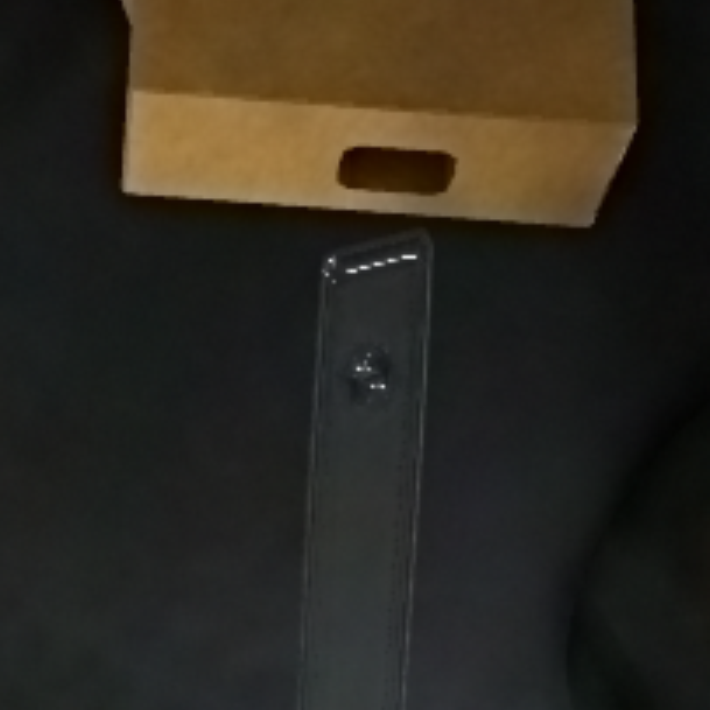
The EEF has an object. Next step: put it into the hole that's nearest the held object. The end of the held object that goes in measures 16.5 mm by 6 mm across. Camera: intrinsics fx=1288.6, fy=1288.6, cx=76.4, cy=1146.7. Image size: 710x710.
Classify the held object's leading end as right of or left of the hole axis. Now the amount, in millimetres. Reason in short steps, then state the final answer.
Leading end at [377, 248], hole at [396, 170]
Gap along the axis ≈ 12.9 mm
Pushed straight in, it lands at [378, 174]
Its miss has a component of 18.0 px left
Scale that way ≈ 7.15 px/mm
Offset = 18.0 / 7.15 = 2.5 mm
Answer: left, 2.5 mm

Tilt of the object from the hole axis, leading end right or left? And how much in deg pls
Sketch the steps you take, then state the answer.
Leading end at [377, 248]
50 mm back along its center line: [364, 573]
If it were straight, that would be at [373, 554]
The difference has a component of 8.6 px left
At about 7.48 px/mm, that's 8.6 / 7.48 = 1.1 mm
Its tail end leans asin(1.1 / 50) = 1° that way, so its leading end points right
Answer: right, 1 deg

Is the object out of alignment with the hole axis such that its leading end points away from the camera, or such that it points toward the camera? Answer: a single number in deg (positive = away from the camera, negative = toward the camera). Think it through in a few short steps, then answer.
Leading end at [377, 248]
50 mm back along its center line: [364, 573]
If it were straight, that would be at [373, 554]
The difference has a component of 19.6 px away from the camera
At about 4.69 px/mm, that's 19.6 / 4.69 = 4.2 mm
Its tail end leans asin(4.2 / 50) = 5° that way, so its leading end points toward the camera
Answer: -5

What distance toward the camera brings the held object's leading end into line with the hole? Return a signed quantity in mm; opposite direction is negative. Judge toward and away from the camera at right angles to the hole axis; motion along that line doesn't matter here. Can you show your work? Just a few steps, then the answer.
Leading end at [377, 248], hole at [396, 170]
Gap along the axis ≈ 12.9 mm
Pushed straight in, it lands at [378, 174]
Its miss has a component of 0.9 px away from the camera
Scale that way ≈ 6.41 px/mm
Offset = 0.9 / 6.41 = 0.1 mm
Answer: 0.1

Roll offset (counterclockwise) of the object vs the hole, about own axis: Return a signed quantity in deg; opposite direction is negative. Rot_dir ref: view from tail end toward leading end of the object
23
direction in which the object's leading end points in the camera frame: [0.06, -0.99, 0.12]
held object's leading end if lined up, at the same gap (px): [395, 244]
